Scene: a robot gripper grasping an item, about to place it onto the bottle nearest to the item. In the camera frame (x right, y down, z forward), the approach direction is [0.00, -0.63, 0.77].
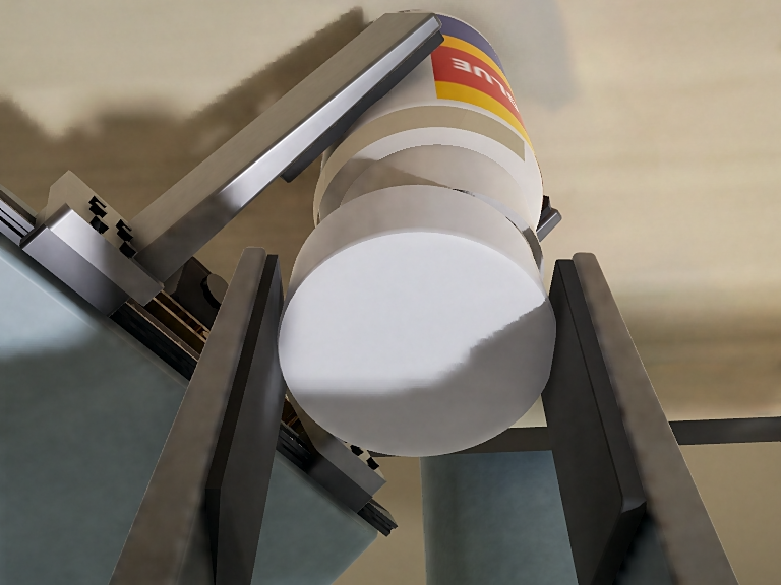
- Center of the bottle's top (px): (437, 281)
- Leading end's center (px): (414, 301)
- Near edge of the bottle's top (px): (432, 188)
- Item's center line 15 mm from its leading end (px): (416, 342)
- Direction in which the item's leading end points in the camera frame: [0.00, -0.52, 0.86]
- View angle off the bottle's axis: 39°
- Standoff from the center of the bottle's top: 6.6 mm
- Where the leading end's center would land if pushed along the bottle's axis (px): (413, 281)

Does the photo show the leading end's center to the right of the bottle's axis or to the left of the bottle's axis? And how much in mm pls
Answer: Left, 5.1 mm

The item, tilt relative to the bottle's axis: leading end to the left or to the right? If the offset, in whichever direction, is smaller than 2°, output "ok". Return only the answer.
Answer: ok

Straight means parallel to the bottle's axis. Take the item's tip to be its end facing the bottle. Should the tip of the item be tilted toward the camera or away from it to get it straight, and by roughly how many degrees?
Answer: Toward the camera, 8°
